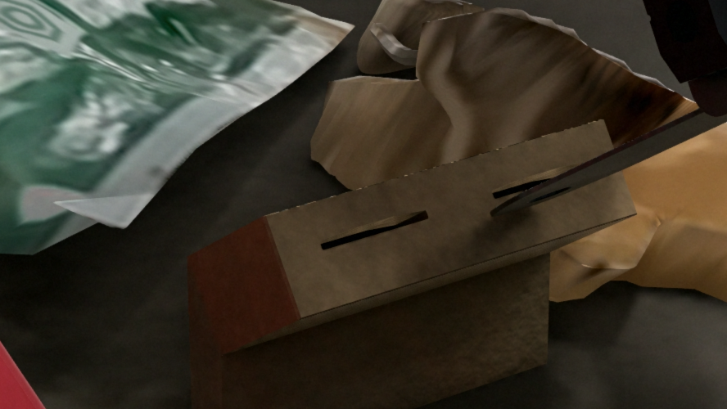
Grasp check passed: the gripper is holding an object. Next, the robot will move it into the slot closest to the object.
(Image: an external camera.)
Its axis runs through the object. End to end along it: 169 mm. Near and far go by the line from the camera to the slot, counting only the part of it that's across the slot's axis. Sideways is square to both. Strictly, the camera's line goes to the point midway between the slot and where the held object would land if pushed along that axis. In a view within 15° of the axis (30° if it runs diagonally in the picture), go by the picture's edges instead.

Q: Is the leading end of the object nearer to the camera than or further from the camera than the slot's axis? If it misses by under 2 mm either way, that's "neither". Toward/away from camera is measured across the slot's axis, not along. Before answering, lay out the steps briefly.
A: Leading end at [513, 208], slot at [542, 178]
Gap along the axis ≈ 0.8 mm
Pushed straight in, it lands at [511, 209]
Its miss has a component of 40.9 px nearer to the camera
Scale that way ≈ 4.56 px/mm
Offset = 40.9 / 4.56 = 9.0 mm
=> nearer
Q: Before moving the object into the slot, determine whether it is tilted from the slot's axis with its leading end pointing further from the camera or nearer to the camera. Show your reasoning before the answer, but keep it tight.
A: Leading end at [513, 208]
50 mm back along its center line: [683, 129]
If it were straight, that would be at [672, 135]
The difference has a component of 12.8 px further from the camera
At about 4.79 px/mm, that's 12.8 / 4.79 = 2.7 mm
Its back end leans asin(2.7 / 50) = 3° that way, so its leading end points nearer to the camera
=> nearer
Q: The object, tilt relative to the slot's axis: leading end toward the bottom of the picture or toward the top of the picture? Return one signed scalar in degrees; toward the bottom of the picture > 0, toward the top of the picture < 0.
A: 0
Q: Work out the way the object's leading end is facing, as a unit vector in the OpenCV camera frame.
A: [-0.53, 0.26, 0.81]
